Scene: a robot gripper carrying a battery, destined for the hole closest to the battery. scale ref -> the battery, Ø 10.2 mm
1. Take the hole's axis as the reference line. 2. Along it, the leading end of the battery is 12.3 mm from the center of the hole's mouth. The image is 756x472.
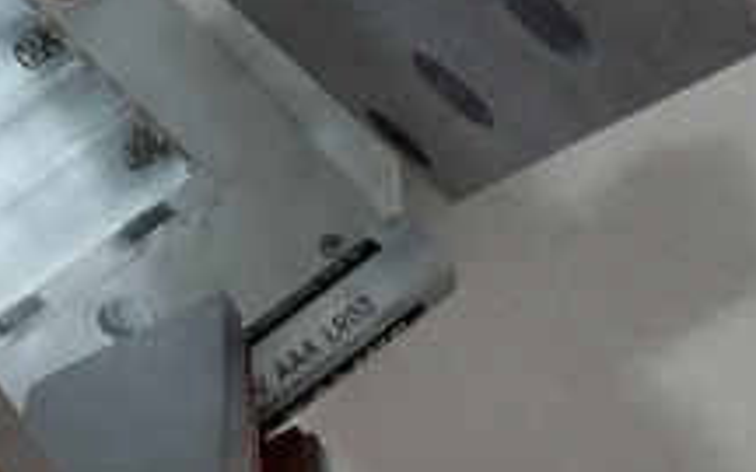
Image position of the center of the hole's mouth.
[453, 90]
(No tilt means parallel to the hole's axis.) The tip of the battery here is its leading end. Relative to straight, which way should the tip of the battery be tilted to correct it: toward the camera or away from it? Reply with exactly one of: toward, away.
toward
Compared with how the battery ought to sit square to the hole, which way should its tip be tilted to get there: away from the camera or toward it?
Toward it
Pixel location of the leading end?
[429, 249]
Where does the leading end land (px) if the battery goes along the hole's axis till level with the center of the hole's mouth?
[508, 160]
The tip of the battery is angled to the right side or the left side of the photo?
It is angled to the right side.
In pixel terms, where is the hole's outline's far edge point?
[446, 100]
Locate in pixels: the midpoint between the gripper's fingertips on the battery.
[180, 426]
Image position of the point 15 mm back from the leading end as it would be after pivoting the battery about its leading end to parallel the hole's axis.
[332, 357]
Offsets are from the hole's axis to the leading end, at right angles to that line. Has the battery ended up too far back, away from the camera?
Yes
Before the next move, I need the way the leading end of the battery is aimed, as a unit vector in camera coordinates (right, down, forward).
[0.78, -0.60, 0.19]
